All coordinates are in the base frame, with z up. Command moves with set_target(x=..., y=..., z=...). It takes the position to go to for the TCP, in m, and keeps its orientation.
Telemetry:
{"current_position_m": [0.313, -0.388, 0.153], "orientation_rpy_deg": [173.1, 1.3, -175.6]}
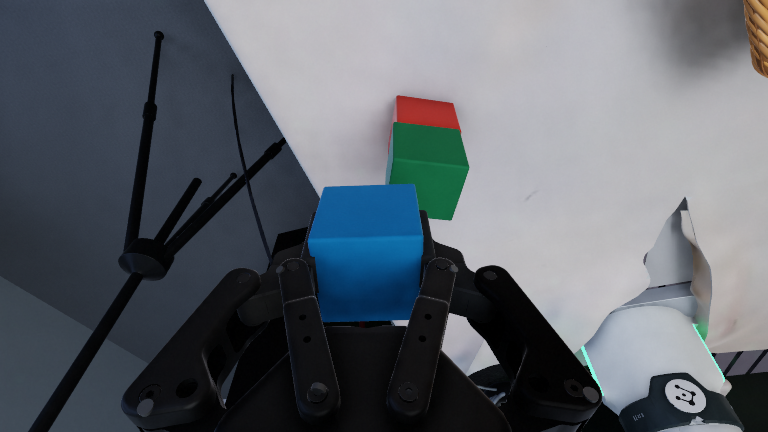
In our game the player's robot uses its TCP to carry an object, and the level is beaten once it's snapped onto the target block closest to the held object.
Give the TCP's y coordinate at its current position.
-0.388 m
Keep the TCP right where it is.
set_target(x=0.313, y=-0.388, z=0.153)
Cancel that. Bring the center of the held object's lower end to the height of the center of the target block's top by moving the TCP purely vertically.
set_target(x=0.313, y=-0.388, z=0.108)
